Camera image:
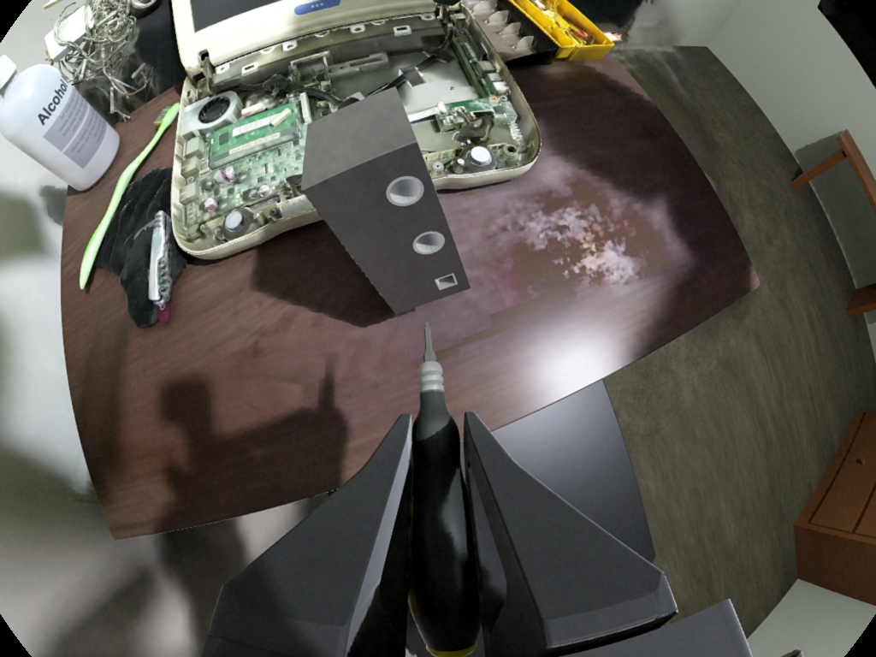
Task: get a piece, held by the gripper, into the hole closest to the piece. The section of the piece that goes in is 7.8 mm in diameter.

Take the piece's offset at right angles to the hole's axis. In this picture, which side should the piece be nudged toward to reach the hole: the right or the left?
It should be nudged toward the right.
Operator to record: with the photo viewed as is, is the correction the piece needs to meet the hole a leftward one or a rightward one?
Rightward
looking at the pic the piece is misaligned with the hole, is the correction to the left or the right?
to the right
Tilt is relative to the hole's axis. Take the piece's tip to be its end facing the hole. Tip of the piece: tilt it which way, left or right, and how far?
9.2° to the left
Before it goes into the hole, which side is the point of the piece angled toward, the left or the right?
It's angled toward the right.
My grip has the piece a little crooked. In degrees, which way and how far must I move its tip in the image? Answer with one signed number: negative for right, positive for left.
9.2°
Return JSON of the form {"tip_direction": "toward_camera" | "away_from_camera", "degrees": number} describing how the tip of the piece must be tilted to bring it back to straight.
{"tip_direction": "away_from_camera", "degrees": 4.7}
